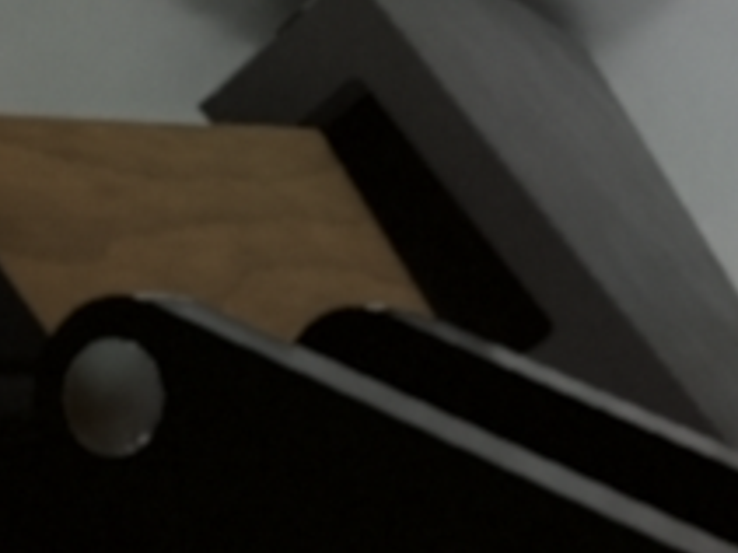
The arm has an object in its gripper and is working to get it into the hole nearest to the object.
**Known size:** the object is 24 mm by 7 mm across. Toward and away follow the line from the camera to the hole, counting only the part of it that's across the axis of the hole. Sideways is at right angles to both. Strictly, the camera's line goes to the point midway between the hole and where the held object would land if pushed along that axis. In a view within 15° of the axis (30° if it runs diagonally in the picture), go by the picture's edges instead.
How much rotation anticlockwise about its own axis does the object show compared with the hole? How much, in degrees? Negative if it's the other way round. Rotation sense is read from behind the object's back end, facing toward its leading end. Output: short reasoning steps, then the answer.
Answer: Across its leading end, its midline runs from (282, 151) to (448, 422)
Matched to the hole, that would run from (275, 158) to (457, 416)
So it's rolled about 4° clockwise
Answer: -4

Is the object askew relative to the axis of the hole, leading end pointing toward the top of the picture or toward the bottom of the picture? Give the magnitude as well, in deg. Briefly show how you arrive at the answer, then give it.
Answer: Leading end at (364, 284)
30 mm back along its center line: (175, 308)
If it were straight, that would be at (195, 367)
The difference has a component of 62.1 px toward the top of the picture
At about 16.37 px/mm, that's 62.1 / 16.37 = 3.8 mm
Its back end leans asin(3.8 / 30) = 7° that way, so its leading end points toward the bottom of the picture
Answer: Down, 7 deg

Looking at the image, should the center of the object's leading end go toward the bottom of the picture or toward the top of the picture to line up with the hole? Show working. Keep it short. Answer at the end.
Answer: Leading end at (364, 284), hole at (414, 233)
Gap along the axis ≈ 12.1 mm
Pushed straight in, it lands at (416, 259)
Its miss has a component of 24.1 px toward the bottom of the picture
Scale that way ≈ 12.52 px/mm
Offset = 24.1 / 12.52 = 1.9 mm
Answer: Up

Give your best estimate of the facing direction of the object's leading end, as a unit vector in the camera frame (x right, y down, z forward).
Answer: [0.46, -0.06, 0.89]

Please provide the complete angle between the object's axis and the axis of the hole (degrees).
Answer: 7 deg
